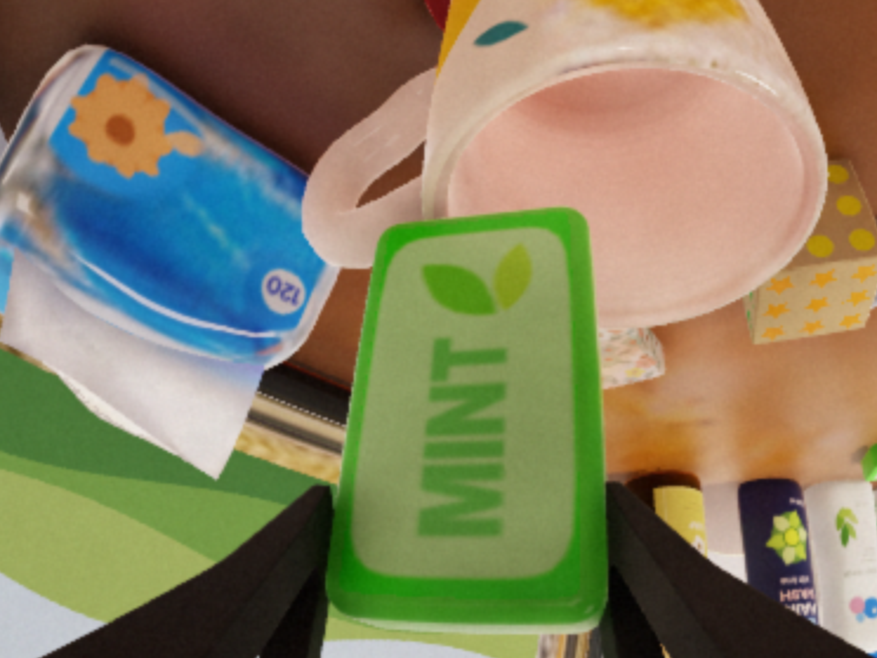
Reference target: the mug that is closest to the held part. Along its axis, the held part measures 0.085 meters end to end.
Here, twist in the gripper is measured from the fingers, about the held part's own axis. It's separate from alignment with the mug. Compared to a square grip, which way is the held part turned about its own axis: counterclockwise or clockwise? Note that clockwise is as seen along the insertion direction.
Counterclockwise

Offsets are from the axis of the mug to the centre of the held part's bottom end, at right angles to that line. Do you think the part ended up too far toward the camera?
No

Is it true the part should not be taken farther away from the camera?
Yes

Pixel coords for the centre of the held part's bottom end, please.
[488, 240]

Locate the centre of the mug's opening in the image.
[629, 223]

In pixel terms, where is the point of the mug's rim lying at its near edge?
[641, 69]

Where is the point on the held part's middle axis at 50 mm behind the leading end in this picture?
[478, 447]

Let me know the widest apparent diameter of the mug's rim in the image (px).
369 px

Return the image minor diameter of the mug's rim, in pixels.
250 px

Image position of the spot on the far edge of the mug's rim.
[619, 324]

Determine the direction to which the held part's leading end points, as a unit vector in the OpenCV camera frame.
[0.04, -0.80, 0.60]

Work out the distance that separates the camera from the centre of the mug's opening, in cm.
14.9 cm

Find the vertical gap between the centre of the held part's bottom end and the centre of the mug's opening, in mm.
0.9 mm

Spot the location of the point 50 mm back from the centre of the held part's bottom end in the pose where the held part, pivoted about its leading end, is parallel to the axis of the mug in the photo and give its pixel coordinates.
[476, 446]

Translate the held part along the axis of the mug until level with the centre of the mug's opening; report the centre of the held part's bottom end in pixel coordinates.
[488, 238]
